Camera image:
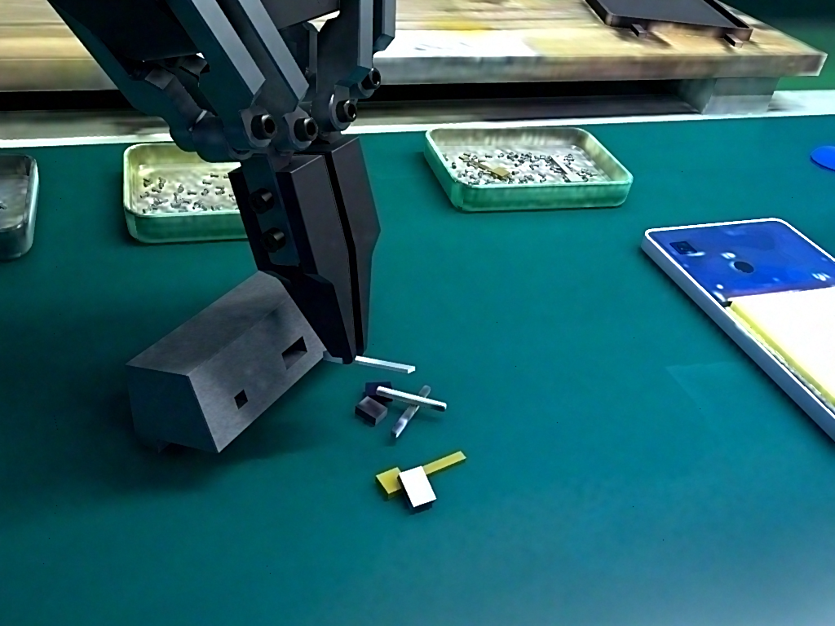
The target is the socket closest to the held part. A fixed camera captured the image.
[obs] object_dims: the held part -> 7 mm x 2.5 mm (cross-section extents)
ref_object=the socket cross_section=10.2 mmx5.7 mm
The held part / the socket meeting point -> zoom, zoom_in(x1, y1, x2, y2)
zoom_in(230, 250, 430, 450)
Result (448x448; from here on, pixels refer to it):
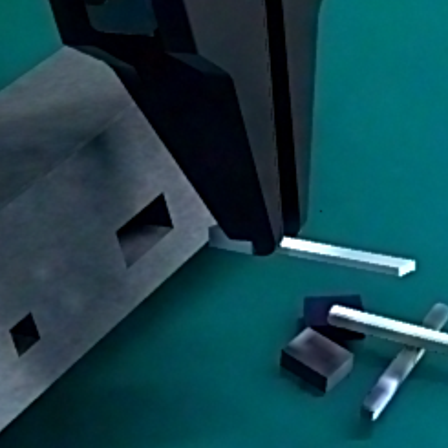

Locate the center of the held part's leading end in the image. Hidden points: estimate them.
[227, 229]

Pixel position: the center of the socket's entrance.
[145, 230]

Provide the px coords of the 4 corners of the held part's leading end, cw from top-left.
[208, 227], [244, 213], [245, 232], [209, 246]

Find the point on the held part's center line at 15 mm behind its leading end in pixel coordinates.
[319, 246]

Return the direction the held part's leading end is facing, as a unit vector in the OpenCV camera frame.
[-0.82, -0.11, 0.56]

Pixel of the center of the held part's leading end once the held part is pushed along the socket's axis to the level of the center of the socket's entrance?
[153, 219]

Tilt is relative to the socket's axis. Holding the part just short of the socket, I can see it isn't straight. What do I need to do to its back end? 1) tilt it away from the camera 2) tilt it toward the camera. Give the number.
1

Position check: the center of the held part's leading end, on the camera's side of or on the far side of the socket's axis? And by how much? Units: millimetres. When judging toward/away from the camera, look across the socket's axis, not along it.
1.4 mm to the far side

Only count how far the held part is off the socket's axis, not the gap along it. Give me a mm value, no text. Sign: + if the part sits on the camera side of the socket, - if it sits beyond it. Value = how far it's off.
-1.4

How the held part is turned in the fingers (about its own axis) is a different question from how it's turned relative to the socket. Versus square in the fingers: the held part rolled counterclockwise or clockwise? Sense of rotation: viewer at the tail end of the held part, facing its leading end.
clockwise

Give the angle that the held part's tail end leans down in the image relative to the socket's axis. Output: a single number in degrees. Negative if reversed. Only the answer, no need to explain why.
2

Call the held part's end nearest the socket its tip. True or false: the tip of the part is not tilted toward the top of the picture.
False

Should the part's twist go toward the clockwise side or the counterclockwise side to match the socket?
counterclockwise

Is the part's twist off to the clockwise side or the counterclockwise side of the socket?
clockwise

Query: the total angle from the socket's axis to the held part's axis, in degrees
4
